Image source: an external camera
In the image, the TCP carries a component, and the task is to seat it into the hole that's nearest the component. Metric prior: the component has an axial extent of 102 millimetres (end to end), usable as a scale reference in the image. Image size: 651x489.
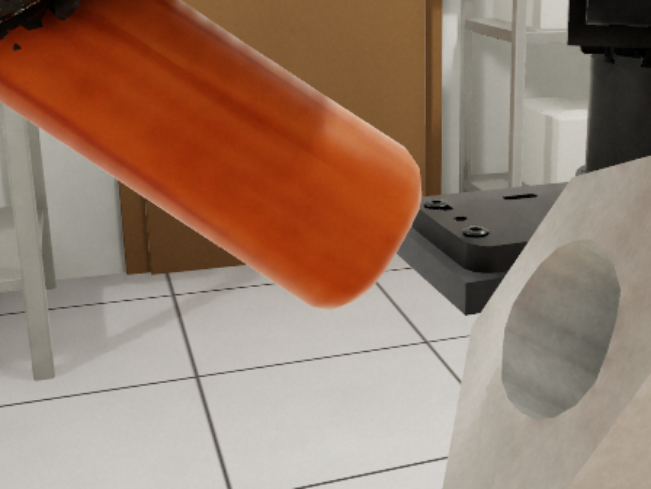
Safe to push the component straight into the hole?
No. Tilt the component's rear end 6° toward the bottom of the picture, pivoting on its leading end. Then slide it straight in.

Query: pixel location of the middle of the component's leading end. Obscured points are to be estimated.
[385, 244]

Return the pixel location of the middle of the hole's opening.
[556, 326]

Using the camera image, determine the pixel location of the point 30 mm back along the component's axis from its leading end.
[140, 82]

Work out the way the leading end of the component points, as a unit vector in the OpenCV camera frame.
[0.76, 0.55, 0.34]

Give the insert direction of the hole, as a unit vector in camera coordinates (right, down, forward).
[0.80, 0.46, 0.38]

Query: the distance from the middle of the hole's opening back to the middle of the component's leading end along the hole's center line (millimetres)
23 mm

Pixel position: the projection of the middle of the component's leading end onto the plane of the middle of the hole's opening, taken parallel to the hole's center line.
[555, 331]
